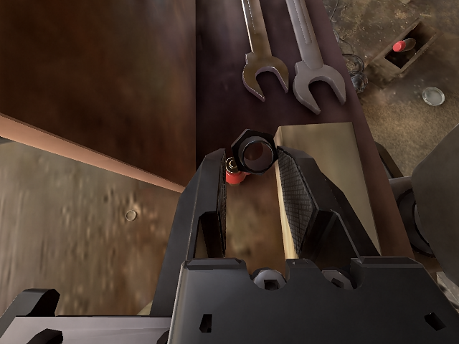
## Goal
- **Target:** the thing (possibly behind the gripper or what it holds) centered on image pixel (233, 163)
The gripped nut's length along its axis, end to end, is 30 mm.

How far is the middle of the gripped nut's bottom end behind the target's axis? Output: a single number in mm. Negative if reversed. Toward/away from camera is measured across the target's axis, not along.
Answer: 6
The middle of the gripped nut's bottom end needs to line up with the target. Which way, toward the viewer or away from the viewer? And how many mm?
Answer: toward, 6 mm
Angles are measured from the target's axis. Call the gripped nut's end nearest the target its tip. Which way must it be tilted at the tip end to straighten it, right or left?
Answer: right
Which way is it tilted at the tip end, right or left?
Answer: left
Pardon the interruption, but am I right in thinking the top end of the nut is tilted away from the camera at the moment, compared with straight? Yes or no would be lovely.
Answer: No
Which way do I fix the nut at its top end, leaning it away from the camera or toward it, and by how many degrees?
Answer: Away from the camera, 27°
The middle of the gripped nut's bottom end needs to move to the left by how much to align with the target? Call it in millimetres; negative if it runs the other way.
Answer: 10
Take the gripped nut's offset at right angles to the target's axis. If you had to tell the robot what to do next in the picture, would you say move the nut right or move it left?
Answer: I'd say move it left.
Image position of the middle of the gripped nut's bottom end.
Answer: (252, 149)
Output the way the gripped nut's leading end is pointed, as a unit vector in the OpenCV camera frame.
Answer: [0.02, -0.22, 0.98]
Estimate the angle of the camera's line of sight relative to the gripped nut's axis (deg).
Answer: 8°
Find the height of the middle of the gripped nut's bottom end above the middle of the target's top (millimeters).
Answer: 10 mm
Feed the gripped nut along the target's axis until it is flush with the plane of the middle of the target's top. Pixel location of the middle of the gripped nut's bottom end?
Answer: (250, 155)
